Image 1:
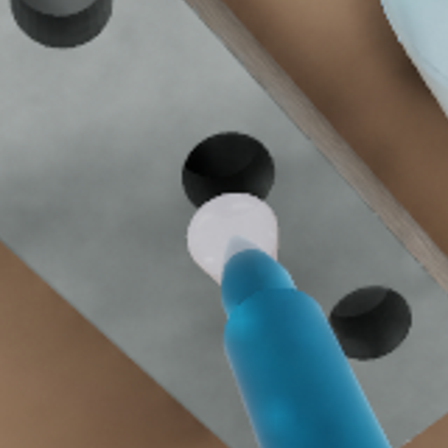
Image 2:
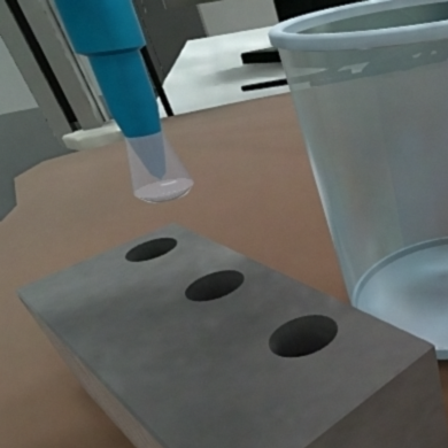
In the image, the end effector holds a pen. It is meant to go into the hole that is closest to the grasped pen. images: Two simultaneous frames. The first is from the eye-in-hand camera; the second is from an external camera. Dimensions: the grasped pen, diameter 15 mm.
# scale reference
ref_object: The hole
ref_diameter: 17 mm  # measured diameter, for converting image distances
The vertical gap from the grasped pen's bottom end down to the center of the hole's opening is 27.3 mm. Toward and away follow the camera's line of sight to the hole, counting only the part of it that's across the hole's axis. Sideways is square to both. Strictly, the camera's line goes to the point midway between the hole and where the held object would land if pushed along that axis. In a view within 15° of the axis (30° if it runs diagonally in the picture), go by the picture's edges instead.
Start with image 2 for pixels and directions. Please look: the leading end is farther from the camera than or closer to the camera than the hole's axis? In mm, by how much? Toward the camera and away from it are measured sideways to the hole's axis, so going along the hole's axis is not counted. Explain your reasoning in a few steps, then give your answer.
Image 2: leading end at (167,195), hole at (214,285)
Image 1: leading end at (230,230), hole at (228,175)
Let g be the gap along the axis, d the offset away from image 2's camera, and s the offset to the right in image 2
s ≈ -2.0 mm
In image 2 it looks 26.4 mm out along the axis: 0.9 g + 0.44 d = 26.4
In image 1 it looks 8.6 mm out along the axis: 0.45 g - 0.89 d - 0.09 s = 8.6
Solving: g = 27.2 mm, d = 4.3 mm
Answer: 4.3 mm farther
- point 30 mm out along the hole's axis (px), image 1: (253,254)
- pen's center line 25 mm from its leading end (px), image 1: (261,301)
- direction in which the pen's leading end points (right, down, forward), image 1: [-0.22, -0.45, 0.87]
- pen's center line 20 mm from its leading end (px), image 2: (137,116)
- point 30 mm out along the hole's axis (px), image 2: (172,187)
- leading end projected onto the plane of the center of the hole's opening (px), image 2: (205,281)
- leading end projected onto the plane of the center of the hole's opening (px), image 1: (210,160)

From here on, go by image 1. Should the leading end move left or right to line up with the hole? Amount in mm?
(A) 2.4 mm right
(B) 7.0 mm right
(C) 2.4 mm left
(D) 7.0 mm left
A
